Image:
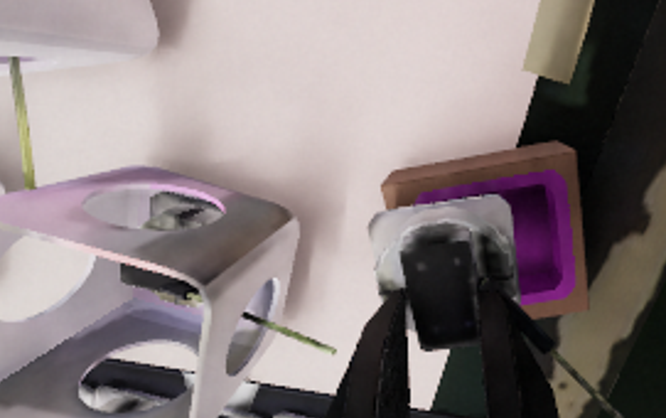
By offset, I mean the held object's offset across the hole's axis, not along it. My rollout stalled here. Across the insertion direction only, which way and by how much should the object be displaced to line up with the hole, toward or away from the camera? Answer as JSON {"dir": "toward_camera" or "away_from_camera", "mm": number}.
{"dir": "away_from_camera", "mm": 4}

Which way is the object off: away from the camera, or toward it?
toward

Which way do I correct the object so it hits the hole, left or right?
right

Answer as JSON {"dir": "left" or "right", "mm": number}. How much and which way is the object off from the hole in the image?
{"dir": "left", "mm": 20}

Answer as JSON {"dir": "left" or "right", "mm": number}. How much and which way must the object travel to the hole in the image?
{"dir": "right", "mm": 20}
